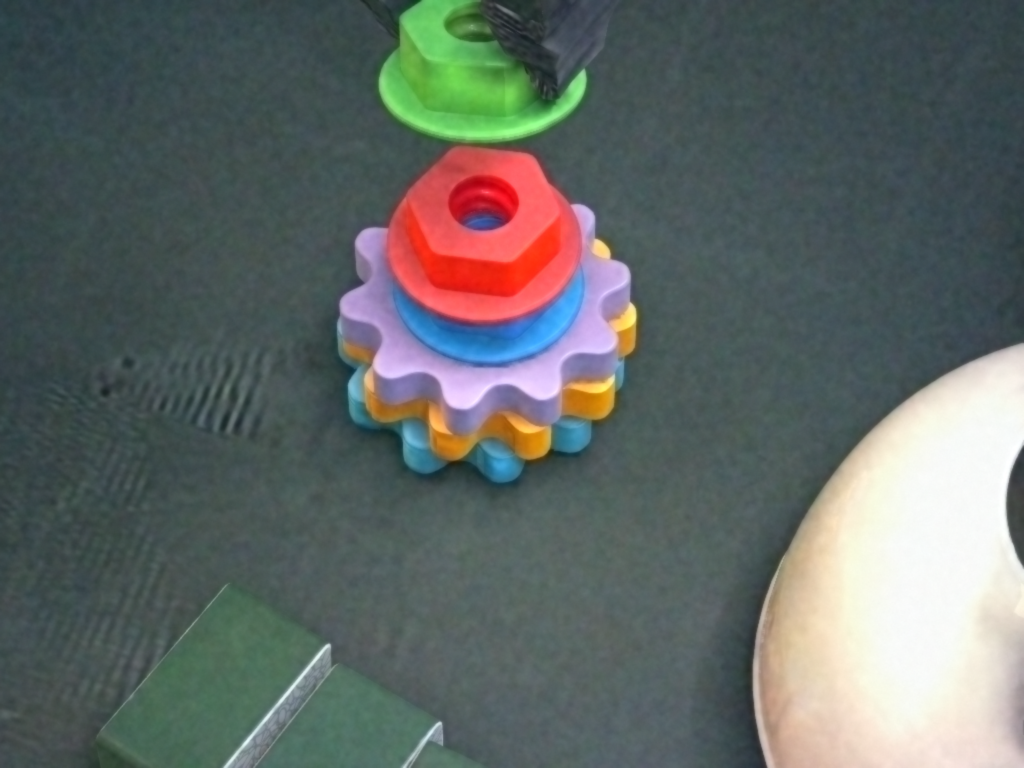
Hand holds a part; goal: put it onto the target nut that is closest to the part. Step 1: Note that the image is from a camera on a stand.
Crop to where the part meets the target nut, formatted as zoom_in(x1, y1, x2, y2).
zoom_in(190, 0, 640, 450)
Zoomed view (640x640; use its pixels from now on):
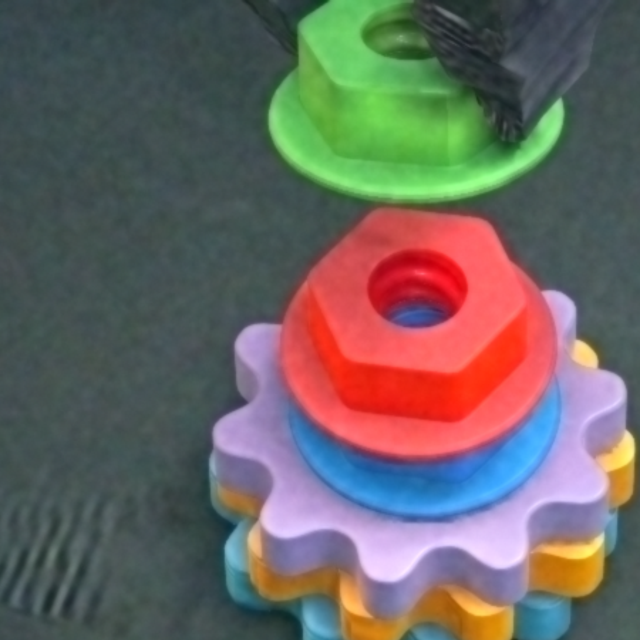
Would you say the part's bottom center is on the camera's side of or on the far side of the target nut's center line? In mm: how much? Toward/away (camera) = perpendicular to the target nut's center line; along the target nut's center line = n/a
0.4 mm to the far side
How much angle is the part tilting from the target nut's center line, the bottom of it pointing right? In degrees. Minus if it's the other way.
1.5
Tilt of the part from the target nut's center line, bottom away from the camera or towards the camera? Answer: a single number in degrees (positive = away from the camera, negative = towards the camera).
-16.2
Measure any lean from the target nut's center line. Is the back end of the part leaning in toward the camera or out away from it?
away
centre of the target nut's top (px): (417, 286)
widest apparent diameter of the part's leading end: 295 px
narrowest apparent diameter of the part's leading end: 165 px
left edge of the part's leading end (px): (268, 127)
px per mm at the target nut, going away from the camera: 6.4
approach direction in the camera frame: [-0.01, 0.57, 0.82]
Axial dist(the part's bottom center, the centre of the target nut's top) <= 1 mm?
no
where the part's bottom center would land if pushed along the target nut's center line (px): (416, 284)
